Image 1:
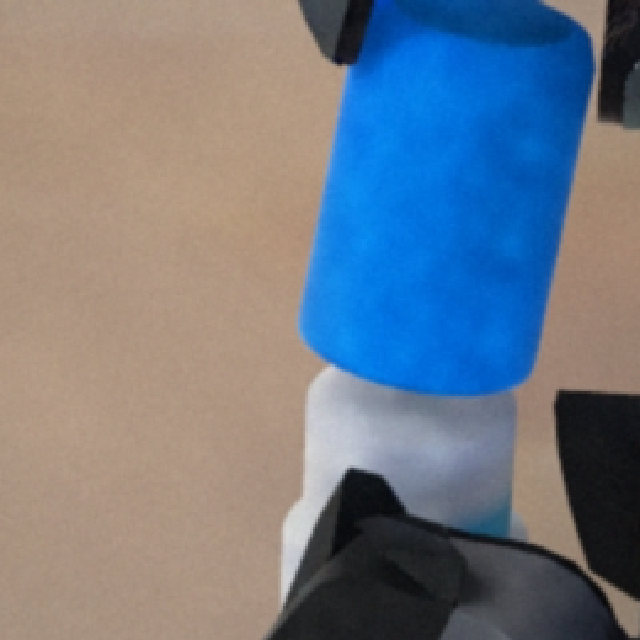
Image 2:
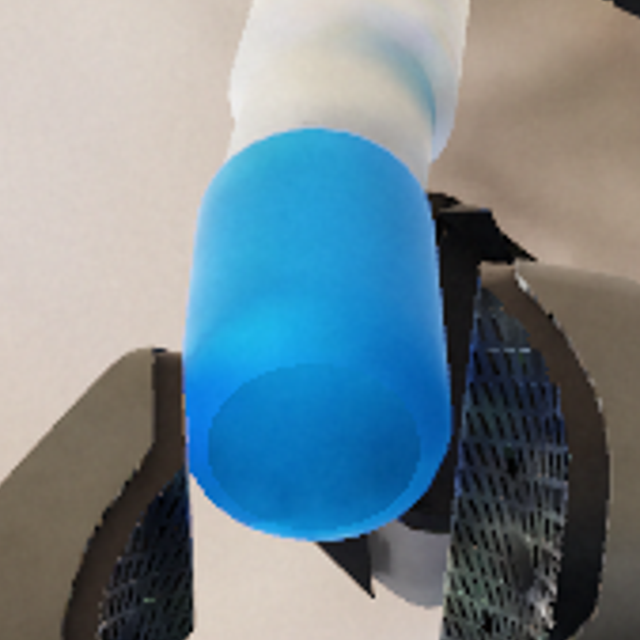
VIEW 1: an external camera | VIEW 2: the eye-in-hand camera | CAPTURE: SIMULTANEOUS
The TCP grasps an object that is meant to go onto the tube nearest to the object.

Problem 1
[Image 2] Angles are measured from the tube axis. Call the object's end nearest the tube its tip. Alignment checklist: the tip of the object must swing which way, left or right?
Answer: right

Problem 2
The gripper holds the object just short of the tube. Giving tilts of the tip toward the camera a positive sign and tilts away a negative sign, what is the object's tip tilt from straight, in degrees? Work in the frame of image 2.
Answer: -9.7°

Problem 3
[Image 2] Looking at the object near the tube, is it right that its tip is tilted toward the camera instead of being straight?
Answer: No

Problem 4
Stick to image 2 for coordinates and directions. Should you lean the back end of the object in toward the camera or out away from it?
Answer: away
